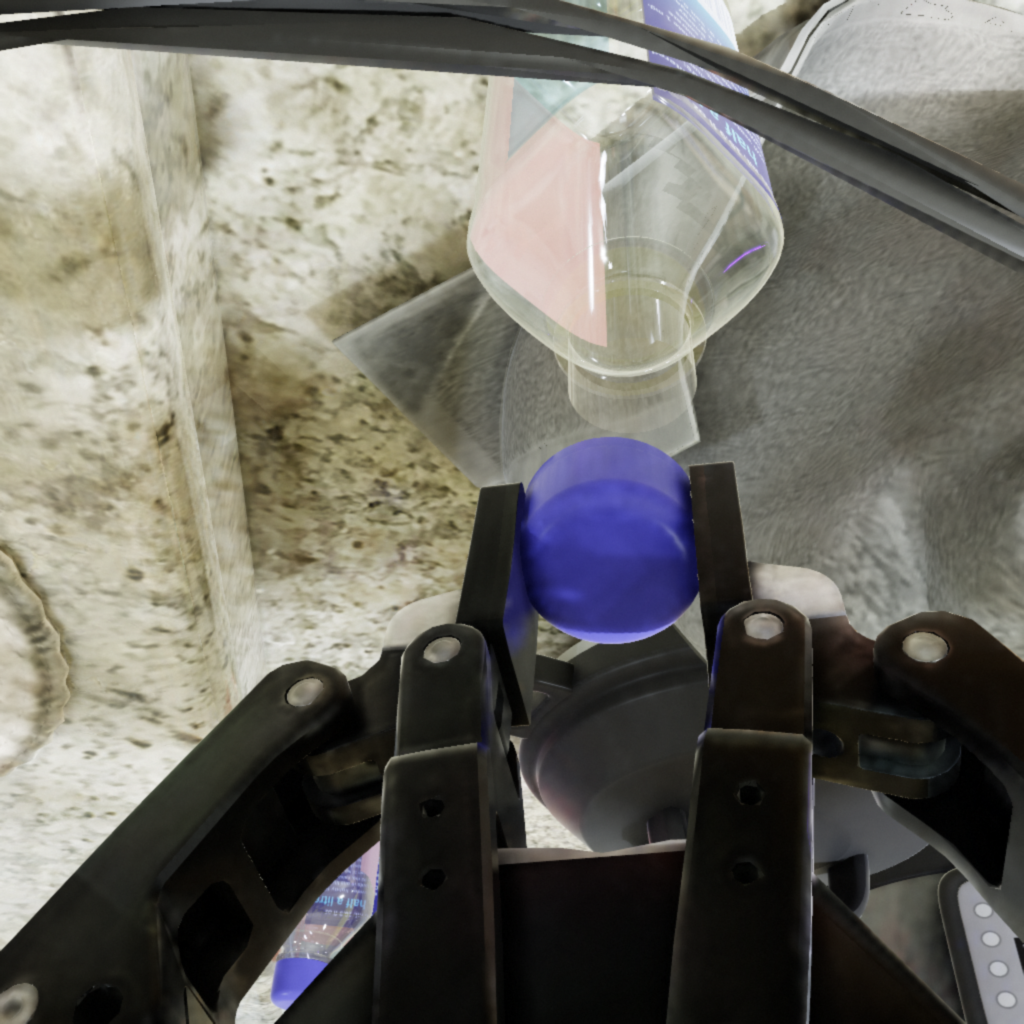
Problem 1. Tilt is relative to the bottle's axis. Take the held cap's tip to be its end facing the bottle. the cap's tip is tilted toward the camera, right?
no
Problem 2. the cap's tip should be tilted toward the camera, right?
yes
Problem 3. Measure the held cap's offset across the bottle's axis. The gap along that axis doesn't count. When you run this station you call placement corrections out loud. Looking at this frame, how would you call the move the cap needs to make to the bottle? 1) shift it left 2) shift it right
2
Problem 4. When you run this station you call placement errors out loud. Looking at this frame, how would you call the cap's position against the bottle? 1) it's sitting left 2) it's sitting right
1
